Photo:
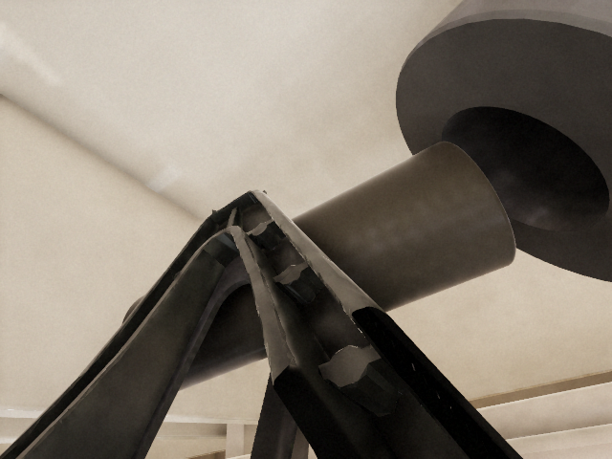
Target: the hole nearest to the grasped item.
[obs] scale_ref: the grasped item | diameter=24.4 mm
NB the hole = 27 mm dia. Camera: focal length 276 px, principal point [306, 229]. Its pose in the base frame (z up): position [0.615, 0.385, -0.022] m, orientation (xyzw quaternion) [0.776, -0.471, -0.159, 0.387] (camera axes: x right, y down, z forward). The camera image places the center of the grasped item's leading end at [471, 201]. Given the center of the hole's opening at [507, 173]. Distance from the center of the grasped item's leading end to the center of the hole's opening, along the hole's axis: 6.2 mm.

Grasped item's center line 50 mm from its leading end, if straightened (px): [271, 386]
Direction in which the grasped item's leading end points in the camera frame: [0.87, -0.43, -0.25]
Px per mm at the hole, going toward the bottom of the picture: 6.4
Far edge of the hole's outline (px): [479, 198]
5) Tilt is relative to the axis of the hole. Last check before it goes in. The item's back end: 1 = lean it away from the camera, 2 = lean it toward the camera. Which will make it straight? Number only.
2
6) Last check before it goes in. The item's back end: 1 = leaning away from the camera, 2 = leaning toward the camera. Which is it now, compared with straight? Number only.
1
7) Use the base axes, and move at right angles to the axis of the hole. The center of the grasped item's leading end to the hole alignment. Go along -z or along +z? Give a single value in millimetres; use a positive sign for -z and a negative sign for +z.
-1.7
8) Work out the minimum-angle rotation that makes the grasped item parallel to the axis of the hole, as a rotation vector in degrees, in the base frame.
[11, 17, 3]
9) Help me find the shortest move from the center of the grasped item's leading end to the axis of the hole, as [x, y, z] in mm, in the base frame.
[1.7, 1.6, 1.7]
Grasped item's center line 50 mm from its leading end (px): [246, 303]
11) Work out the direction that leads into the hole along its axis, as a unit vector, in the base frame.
[0.81, -0.43, -0.41]
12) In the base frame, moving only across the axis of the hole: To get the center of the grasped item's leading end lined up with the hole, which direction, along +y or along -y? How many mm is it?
+y, 1.6 mm
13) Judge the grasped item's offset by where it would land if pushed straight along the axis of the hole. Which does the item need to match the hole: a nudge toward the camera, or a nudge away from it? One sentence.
It needs a nudge toward the camera.
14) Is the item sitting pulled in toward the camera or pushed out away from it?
Pushed out away from the camera, 2.8 mm.
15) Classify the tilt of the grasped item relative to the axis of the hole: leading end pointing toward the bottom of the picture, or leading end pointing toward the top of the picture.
Down
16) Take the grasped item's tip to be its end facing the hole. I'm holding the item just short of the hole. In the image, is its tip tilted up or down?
Down
